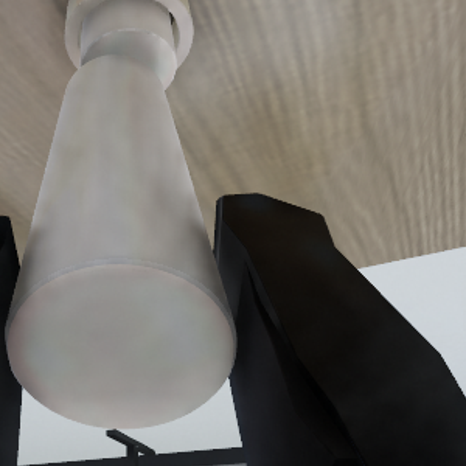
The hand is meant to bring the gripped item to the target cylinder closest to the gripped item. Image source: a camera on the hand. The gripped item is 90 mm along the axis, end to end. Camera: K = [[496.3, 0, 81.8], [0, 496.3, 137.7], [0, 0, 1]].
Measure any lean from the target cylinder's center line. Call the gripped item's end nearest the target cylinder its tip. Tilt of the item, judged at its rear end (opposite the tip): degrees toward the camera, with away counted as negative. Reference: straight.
22°
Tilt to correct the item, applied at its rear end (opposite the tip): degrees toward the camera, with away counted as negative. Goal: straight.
-22°
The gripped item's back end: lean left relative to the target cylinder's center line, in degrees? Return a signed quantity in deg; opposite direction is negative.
-1
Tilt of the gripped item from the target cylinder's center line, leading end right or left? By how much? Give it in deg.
Left, 1 deg
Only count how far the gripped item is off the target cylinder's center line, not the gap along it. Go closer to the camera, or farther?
Closer.
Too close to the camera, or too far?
Too far.
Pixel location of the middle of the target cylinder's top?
(128, 70)
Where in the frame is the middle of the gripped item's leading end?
(114, 103)
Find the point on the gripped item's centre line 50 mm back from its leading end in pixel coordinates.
(116, 192)
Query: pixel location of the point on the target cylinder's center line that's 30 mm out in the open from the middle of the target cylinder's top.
(131, 144)
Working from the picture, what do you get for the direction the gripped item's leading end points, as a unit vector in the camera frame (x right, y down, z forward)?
[0.05, -0.42, 0.91]
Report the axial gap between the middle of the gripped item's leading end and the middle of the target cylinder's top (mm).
9.7 mm
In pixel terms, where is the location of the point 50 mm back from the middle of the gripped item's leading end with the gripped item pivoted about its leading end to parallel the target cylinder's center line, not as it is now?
(116, 257)
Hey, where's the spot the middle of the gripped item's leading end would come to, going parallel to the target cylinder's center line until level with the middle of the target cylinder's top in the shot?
(114, 82)
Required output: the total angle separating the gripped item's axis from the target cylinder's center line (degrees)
22 deg
